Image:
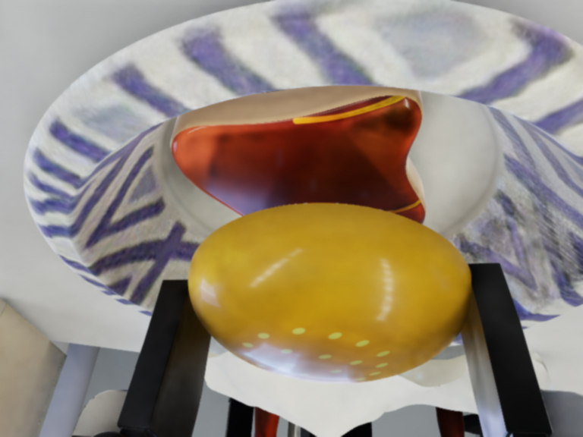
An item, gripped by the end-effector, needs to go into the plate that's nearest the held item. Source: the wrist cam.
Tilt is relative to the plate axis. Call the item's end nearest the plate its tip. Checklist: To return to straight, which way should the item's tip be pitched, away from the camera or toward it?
The tip should be pitched 8.2° toward the camera.

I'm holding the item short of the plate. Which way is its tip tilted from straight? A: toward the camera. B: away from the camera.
B

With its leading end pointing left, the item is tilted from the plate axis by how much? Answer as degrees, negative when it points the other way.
-1.1

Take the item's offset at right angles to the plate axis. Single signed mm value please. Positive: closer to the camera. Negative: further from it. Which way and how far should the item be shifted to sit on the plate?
-1

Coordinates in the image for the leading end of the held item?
(326, 294)

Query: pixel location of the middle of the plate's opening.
(324, 275)

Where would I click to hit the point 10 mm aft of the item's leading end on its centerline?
(324, 328)

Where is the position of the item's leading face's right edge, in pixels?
(467, 300)

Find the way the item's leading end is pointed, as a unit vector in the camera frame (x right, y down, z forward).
[0.09, -0.75, 0.66]

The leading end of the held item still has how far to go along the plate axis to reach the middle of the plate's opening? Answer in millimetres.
6 mm

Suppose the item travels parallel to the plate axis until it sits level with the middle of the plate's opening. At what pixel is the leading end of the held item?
(326, 273)

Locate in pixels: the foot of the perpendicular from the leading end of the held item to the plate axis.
(323, 296)

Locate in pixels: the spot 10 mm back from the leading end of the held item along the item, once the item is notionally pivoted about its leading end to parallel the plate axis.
(325, 331)
